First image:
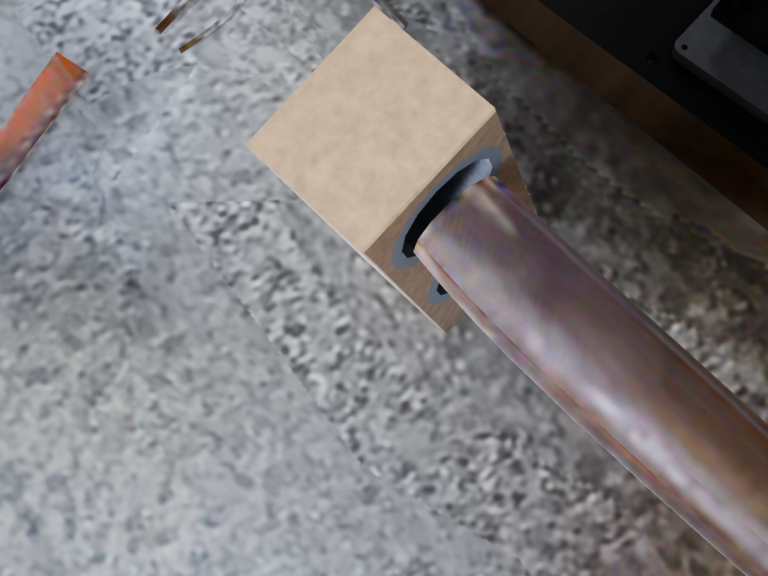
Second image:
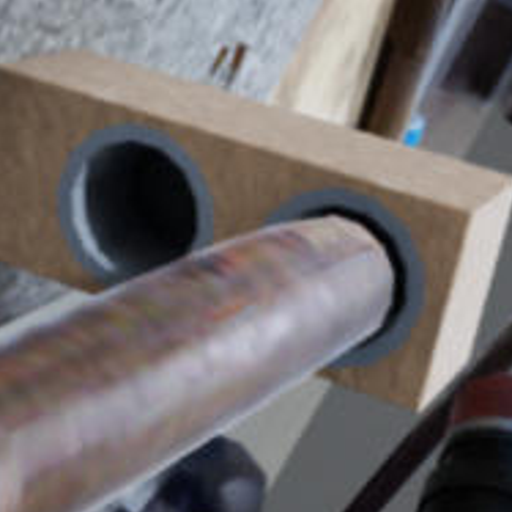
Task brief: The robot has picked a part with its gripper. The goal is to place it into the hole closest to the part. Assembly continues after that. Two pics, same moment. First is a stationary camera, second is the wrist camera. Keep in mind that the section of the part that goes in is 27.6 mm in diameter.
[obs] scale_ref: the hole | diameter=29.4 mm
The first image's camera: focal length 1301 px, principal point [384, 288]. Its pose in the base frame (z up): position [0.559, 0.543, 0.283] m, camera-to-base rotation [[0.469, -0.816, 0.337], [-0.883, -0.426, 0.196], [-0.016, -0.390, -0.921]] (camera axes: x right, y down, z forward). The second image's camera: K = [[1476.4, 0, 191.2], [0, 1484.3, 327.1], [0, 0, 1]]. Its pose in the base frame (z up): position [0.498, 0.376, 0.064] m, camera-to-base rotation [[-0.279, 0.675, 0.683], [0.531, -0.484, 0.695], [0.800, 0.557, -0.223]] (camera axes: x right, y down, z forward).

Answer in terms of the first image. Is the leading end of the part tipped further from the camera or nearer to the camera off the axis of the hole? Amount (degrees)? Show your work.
Leading end at [454, 215]
50 mm back along its center line: [613, 371]
If it were straight, that would be at [619, 363]
The difference has a component of 1.3 px further from the camera
At about 0.57 px/mm, that's 1.3 / 0.57 = 2.3 mm
Its rear end leans asin(2.3 / 50) = 3° that way, so its leading end points nearer to the camera
Answer: nearer, 3 degrees

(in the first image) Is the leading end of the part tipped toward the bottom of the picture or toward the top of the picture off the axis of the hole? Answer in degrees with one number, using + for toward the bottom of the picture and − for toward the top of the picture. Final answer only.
-3

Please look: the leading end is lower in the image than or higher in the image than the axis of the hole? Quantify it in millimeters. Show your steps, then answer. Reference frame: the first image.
Leading end at [454, 215], hole at [447, 208]
Gap along the axis ≈ 2.3 mm
Pushed straight in, it lands at [447, 209]
Its miss has a component of 0.7 px toward the bottom of the picture
Scale that way ≈ 4.4 px/mm
Offset = 0.7 / 4.4 = 0.2 mm
Answer: lower, 0.2 mm

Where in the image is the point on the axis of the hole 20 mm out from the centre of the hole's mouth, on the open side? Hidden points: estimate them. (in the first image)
[511, 265]

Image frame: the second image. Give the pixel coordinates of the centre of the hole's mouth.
[335, 279]

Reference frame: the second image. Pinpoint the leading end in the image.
[332, 281]

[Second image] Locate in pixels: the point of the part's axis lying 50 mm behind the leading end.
[218, 335]

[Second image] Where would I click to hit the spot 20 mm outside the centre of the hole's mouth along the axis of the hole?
[298, 304]

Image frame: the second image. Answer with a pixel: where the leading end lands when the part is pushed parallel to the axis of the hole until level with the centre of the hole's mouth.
[335, 278]
